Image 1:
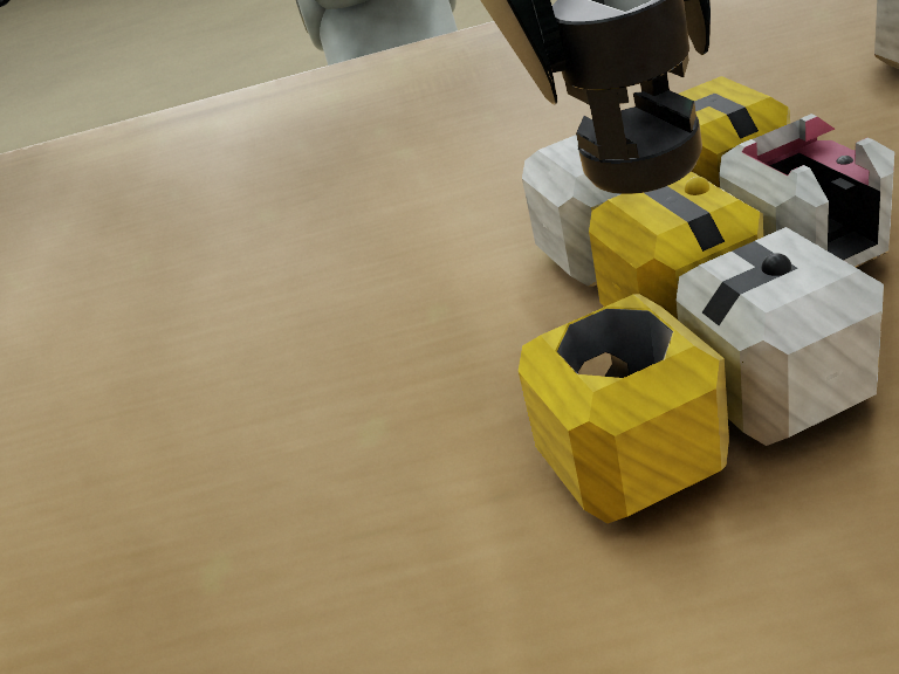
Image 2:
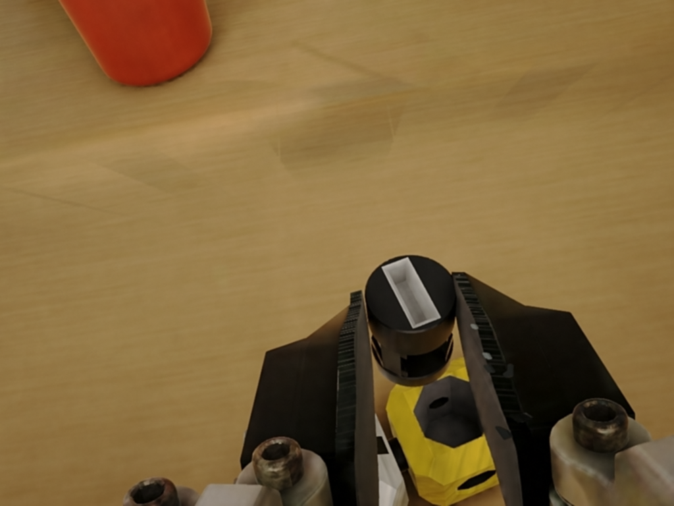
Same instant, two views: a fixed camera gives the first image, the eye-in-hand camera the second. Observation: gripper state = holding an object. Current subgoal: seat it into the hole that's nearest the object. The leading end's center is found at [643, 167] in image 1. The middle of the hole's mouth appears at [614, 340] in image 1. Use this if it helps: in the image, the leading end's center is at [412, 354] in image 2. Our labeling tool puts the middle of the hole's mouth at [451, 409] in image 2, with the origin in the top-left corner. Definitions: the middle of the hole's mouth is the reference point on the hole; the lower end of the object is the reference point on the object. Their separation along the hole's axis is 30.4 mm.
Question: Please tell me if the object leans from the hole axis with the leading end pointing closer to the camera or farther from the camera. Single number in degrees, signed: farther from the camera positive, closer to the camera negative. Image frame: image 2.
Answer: 0
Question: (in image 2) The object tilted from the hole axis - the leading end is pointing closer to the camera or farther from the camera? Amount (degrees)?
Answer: 0°
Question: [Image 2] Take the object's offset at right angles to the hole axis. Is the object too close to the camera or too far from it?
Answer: Too far
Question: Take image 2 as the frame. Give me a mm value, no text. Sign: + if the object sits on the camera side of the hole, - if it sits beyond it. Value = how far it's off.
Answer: -0.7
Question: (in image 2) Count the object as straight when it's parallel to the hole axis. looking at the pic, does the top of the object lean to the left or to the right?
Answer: right
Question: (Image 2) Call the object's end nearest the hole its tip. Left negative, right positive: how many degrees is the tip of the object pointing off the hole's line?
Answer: -3°
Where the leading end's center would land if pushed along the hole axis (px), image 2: [420, 409]
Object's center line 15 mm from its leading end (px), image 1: [626, 70]
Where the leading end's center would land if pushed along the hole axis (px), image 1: [661, 333]
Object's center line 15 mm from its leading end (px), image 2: [411, 319]
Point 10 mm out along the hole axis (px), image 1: [607, 291]
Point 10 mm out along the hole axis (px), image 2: [450, 393]
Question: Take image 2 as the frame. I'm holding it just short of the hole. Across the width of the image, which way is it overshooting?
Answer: To the left.
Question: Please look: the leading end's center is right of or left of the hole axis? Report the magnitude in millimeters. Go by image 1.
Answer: 7.7 mm right
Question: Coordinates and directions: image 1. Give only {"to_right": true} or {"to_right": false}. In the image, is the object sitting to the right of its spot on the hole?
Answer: {"to_right": true}
